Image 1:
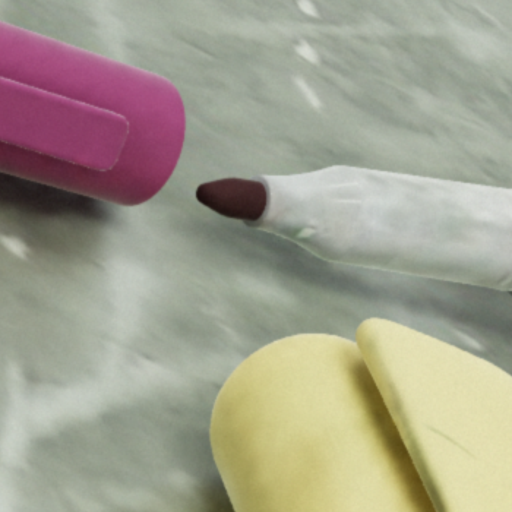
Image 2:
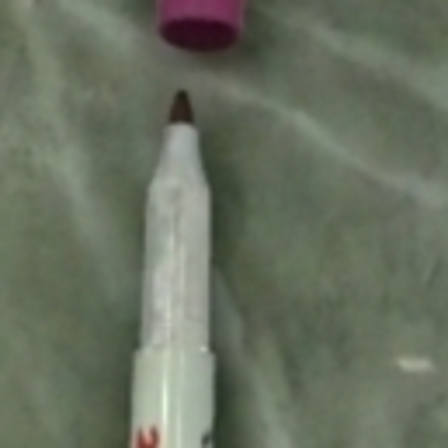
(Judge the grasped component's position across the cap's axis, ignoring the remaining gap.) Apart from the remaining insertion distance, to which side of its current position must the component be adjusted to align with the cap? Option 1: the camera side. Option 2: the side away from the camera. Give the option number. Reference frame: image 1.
2
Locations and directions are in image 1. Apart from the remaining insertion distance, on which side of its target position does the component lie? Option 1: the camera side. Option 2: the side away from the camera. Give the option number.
1
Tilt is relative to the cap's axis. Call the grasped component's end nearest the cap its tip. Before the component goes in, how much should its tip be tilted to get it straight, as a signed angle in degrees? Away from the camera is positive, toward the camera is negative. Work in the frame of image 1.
-2°
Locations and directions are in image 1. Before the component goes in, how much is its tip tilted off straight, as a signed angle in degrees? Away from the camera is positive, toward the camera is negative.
+2°
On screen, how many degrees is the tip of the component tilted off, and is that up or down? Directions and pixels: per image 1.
7°, down
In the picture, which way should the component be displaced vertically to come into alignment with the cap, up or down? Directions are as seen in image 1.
Up
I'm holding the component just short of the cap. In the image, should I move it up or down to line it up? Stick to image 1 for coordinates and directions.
up
